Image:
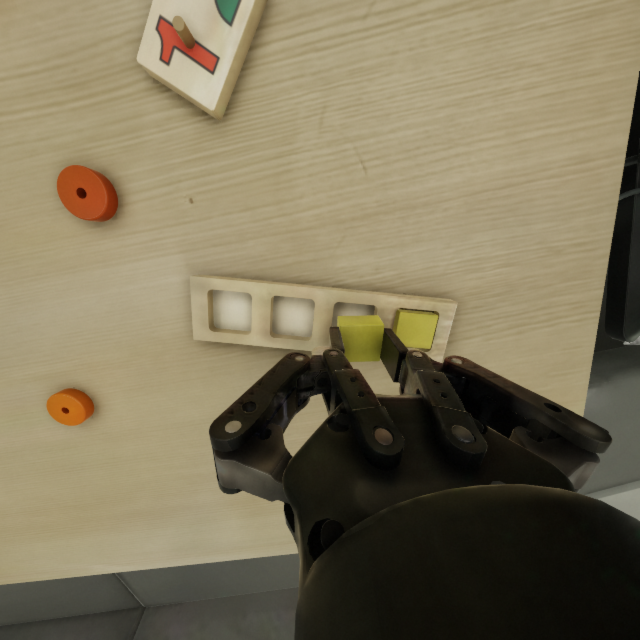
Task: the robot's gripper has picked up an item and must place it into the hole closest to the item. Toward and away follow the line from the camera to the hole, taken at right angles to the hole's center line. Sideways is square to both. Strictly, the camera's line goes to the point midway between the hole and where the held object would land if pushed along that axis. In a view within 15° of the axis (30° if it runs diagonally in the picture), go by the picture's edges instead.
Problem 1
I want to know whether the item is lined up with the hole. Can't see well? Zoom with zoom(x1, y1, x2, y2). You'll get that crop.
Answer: zoom(310, 270, 410, 370)
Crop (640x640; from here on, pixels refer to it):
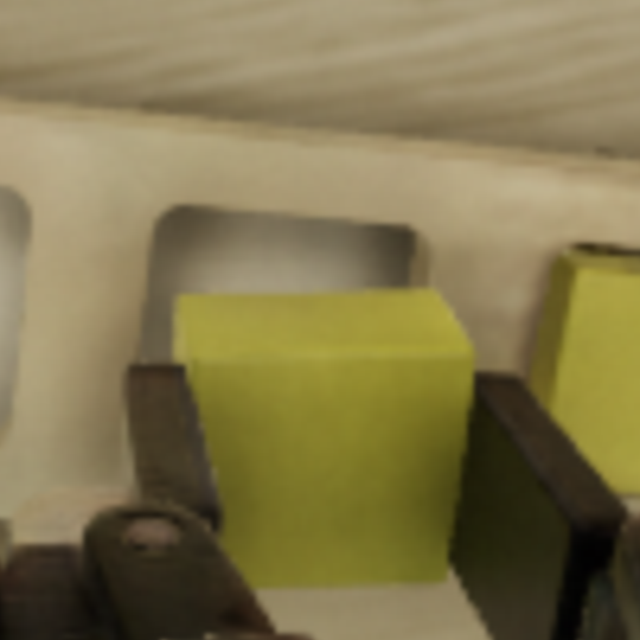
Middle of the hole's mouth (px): (276, 351)
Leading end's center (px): (299, 404)
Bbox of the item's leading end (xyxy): [168, 286, 439, 515]
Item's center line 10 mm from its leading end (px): (314, 446)
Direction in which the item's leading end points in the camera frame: [-0.03, -0.42, 0.91]

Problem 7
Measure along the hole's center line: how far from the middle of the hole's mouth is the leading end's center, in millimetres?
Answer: Can't tell exactly at this size: about 1 to 21 mm. A closer look would help.
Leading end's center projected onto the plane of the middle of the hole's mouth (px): (284, 369)

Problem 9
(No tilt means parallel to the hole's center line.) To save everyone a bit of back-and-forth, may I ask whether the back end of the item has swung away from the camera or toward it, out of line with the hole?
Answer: Away

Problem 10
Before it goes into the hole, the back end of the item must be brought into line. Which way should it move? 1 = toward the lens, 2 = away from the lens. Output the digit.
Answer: 1

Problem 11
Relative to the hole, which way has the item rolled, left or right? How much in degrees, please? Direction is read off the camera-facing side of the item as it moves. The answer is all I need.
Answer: Left, 6 deg

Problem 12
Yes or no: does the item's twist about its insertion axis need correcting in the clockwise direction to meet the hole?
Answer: Yes

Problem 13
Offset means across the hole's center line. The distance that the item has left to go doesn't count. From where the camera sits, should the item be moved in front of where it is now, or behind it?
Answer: in front

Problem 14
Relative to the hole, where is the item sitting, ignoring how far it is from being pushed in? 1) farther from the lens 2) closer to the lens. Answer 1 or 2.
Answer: 1

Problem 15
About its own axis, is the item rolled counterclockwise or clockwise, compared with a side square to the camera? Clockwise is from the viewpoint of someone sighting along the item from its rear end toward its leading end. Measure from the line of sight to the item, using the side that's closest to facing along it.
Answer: Clockwise

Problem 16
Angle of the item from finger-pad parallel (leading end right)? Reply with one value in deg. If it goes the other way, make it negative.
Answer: 0
